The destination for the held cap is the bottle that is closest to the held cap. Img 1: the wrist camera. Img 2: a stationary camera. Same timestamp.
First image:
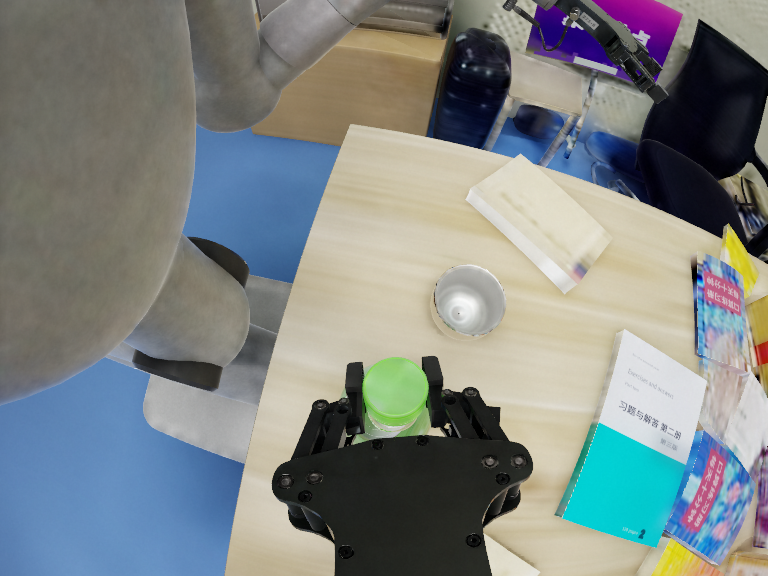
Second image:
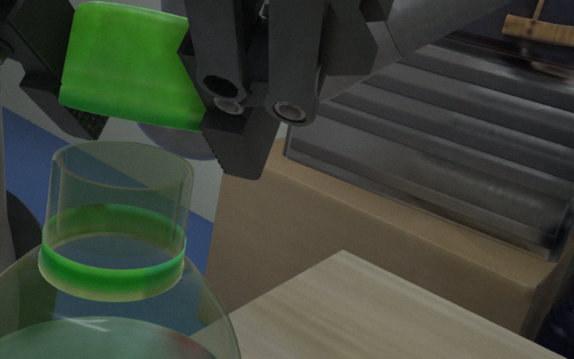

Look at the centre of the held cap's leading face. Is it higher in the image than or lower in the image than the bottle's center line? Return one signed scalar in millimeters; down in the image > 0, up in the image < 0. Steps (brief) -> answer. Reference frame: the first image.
Leading end at (395, 396), bottle at (395, 407)
Gap along the axis ≈ 7.6 mm
Pushed straight on, it lands at (393, 397)
Its miss has a component of 9.8 px up in the image
Scale that way ≈ 1.94 px/mm
Offset = 9.8 / 1.94 = 5.1 mm
Final answer: -5.1
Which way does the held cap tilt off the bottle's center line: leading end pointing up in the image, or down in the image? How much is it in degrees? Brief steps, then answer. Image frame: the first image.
Leading end at (395, 396)
10 mm back along its center line: (394, 390)
If it were straight, that would be at (396, 395)
The difference has a component of 4.6 px up in the image
At about 2.14 px/mm, that's 4.6 / 2.14 = 2.1 mm
Its back end leans asin(2.1 / 10) = 12° that way, so its leading end points down in the image
Final answer: down, 12°
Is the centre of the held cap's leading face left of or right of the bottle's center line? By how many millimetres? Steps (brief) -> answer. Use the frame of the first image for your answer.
Leading end at (395, 396), bottle at (395, 407)
Gap along the axis ≈ 7.6 mm
Pushed straight on, it lands at (393, 397)
Its miss has a component of 1.2 px left
Scale that way ≈ 1.97 px/mm
Offset = 1.2 / 1.97 = 0.6 mm
Final answer: left, 0.6 mm
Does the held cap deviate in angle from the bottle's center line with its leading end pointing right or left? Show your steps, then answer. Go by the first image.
Leading end at (395, 396)
10 mm back along its center line: (394, 390)
If it were straight, that would be at (396, 395)
The difference has a component of 2.1 px left
At about 2.17 px/mm, that's 2.1 / 2.17 = 1.0 mm
Its back end leans asin(1.0 / 10) = 6° that way, so its leading end points right
Final answer: right
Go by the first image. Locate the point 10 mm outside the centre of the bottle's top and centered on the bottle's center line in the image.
(396, 406)
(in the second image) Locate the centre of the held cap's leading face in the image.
(144, 118)
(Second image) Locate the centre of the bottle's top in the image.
(125, 163)
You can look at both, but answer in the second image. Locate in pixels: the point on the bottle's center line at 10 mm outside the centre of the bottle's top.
(131, 110)
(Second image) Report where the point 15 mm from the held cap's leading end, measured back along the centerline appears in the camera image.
(158, 36)
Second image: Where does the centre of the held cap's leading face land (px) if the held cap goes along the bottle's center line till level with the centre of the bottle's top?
(140, 156)
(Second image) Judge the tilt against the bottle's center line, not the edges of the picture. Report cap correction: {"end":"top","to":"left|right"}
{"end":"top","to":"left"}
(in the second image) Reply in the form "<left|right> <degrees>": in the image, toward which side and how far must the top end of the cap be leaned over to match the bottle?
left 3
